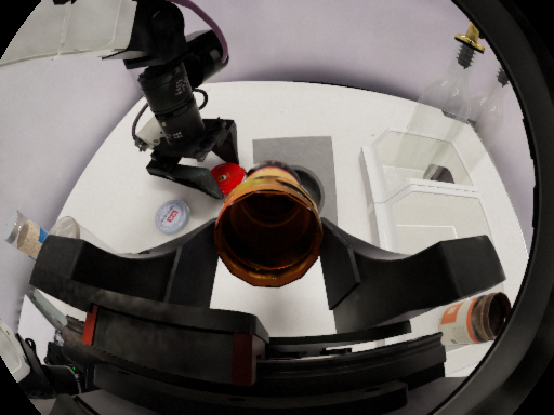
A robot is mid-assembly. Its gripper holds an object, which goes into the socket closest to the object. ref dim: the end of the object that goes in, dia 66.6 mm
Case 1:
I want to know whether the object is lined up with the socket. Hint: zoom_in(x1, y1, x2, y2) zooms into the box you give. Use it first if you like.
zoom_in(180, 100, 390, 310)
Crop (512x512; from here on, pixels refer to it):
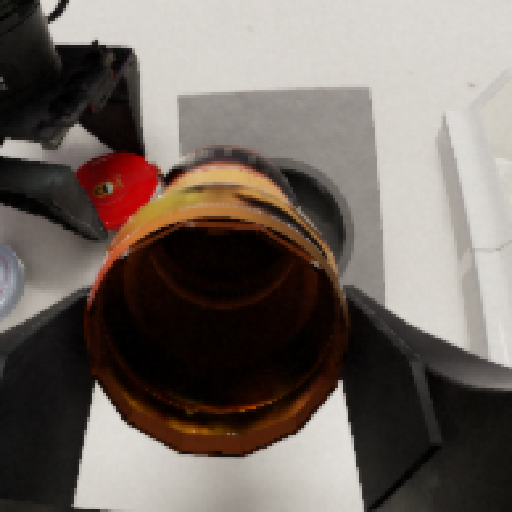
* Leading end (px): [224, 213]
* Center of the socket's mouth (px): [278, 234]
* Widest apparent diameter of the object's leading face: 131 px
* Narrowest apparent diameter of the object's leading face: 127 px
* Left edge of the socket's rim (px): [210, 234]
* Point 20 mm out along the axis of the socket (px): [281, 234]
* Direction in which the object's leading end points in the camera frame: [-0.01, -0.31, 0.95]
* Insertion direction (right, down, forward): [0.00, -0.05, 1.00]
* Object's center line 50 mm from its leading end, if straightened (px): [222, 208]
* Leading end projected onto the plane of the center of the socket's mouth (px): [225, 215]
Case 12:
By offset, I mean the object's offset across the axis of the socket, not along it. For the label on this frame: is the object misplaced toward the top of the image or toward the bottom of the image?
Top
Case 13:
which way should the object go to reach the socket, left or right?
right
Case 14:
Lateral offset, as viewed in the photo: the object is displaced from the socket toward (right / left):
Left
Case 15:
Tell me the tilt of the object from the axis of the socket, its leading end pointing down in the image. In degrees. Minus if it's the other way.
-15.3
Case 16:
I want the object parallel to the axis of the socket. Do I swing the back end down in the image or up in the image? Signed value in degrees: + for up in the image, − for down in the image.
15.3
